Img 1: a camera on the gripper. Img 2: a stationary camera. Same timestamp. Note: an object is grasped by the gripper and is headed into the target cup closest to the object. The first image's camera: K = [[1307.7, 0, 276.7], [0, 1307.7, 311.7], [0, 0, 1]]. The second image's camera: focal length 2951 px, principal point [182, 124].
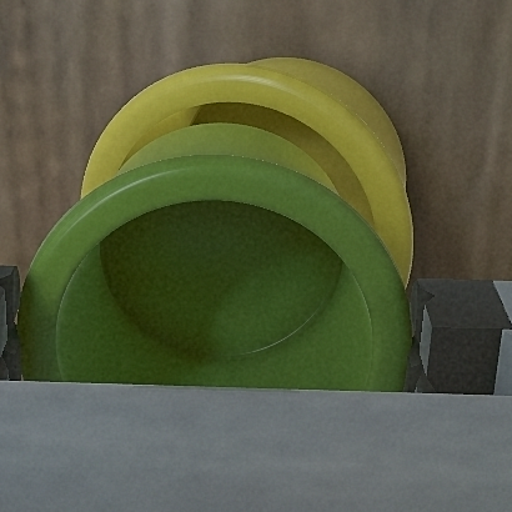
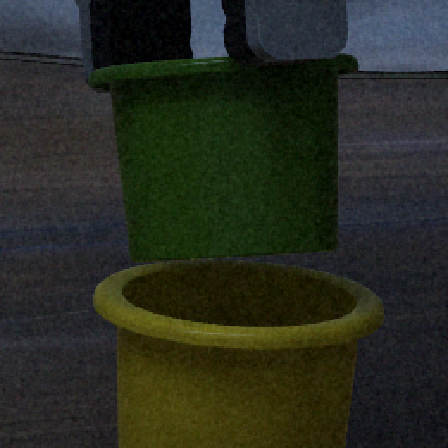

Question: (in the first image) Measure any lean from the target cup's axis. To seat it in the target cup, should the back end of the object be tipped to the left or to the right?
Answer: left

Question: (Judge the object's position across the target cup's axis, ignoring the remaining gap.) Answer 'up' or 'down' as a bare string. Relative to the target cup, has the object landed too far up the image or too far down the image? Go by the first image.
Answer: up

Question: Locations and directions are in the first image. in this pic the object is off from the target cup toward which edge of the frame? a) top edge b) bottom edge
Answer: a
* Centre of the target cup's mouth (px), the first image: [238, 239]
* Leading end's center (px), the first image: [222, 245]
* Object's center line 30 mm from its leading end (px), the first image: [215, 330]
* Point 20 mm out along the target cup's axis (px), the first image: [201, 286]
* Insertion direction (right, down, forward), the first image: [0.25, -0.40, 0.89]
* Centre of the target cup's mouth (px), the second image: [239, 293]
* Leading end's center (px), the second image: [234, 255]
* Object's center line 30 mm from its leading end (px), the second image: [224, 97]
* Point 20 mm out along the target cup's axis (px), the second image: [245, 191]
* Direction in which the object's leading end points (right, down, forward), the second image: [0.06, 1.00, -0.03]
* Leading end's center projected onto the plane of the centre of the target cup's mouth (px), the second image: [231, 295]
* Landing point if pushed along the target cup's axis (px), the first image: [236, 228]

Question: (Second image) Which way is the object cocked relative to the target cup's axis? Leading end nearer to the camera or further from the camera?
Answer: Nearer
